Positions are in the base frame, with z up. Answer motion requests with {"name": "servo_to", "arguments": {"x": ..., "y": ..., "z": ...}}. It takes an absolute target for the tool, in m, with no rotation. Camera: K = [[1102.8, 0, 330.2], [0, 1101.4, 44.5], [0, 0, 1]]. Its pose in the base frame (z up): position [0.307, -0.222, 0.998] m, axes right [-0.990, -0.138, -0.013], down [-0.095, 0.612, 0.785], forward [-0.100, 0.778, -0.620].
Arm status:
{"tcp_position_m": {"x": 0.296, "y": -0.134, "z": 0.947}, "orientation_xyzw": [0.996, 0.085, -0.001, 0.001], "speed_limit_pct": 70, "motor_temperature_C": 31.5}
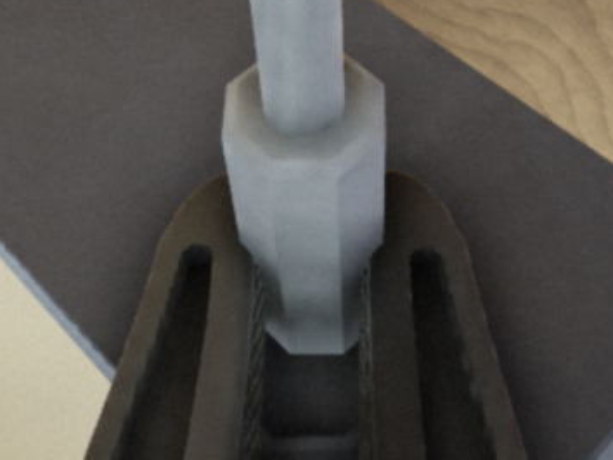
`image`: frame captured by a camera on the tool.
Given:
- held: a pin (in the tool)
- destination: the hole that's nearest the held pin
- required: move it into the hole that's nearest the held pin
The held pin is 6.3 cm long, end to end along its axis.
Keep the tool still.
{"name": "servo_to", "arguments": {"x": 0.296, "y": -0.134, "z": 0.947}}
